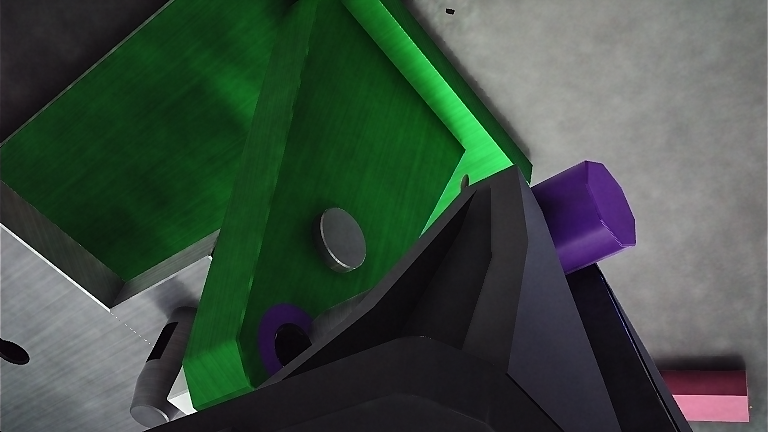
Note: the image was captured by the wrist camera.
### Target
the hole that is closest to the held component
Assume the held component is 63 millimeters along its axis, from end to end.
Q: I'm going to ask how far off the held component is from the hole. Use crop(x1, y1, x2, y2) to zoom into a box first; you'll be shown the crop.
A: crop(240, 260, 350, 370)
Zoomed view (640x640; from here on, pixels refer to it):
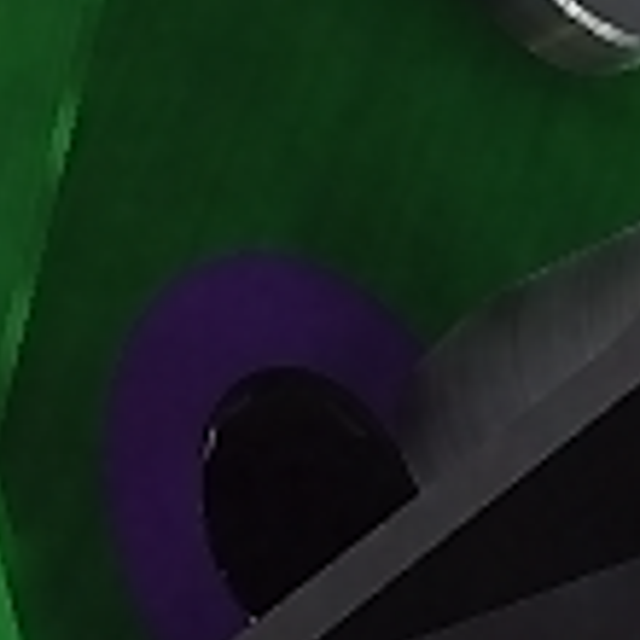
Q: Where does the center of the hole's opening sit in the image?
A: (313, 519)
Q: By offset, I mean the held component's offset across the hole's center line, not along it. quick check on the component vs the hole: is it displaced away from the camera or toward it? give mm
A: away from the camera, 4.7 mm
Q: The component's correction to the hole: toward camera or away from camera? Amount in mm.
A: Toward camera, 4.7 mm.
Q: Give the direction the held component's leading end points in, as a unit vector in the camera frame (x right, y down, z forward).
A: [-0.75, 0.40, 0.54]
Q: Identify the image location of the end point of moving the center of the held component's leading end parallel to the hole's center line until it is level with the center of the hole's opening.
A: (399, 471)
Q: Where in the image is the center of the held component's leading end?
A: (454, 446)
